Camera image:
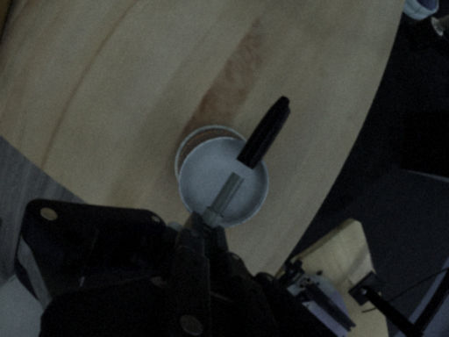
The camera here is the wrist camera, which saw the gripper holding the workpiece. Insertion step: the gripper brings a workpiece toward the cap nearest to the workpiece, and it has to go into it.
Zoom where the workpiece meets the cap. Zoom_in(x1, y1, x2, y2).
zoom_in(170, 140, 270, 240)
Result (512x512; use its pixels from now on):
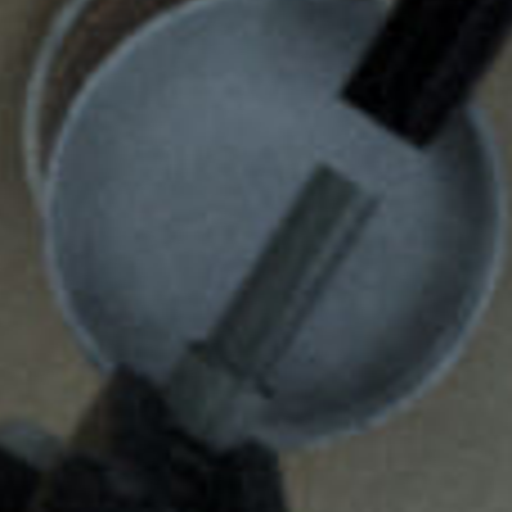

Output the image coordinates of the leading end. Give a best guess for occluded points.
[350, 181]

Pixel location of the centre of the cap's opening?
[380, 124]

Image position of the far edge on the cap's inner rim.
[380, 125]

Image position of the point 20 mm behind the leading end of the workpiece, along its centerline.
[261, 322]

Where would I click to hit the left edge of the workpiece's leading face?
[318, 161]

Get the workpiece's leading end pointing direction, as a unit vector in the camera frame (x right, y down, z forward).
[0.54, -0.84, 0.02]

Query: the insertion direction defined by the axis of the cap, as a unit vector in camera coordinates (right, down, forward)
[0.53, -0.84, -0.05]

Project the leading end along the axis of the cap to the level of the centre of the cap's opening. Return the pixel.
[384, 127]

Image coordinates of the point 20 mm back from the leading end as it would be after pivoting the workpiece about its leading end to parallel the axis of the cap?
[261, 320]

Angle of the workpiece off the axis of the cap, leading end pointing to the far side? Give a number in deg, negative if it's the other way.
5
